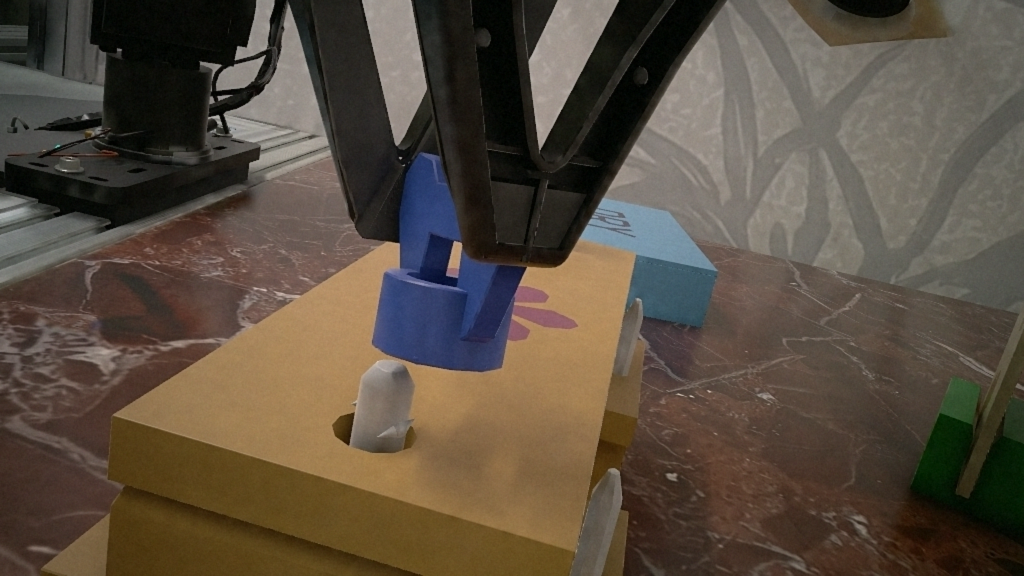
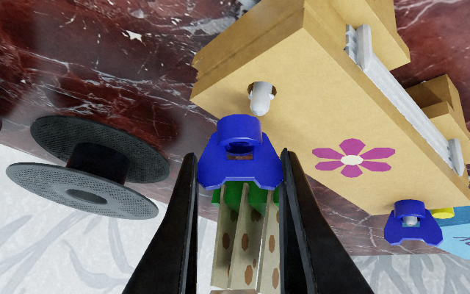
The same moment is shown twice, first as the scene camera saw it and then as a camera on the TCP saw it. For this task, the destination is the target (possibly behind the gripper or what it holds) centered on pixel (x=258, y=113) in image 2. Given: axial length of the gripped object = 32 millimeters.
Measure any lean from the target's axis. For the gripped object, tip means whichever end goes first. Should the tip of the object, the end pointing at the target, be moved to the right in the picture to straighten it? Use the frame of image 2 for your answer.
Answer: Yes
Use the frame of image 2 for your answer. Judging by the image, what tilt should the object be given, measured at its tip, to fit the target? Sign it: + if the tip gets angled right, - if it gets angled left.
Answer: 10°
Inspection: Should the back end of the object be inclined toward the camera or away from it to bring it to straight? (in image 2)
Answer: The back end should be inclined 4° toward the camera.
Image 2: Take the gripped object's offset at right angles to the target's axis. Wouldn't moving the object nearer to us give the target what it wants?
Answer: Yes
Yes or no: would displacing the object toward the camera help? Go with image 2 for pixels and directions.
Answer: Yes
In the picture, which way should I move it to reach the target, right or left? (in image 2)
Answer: right
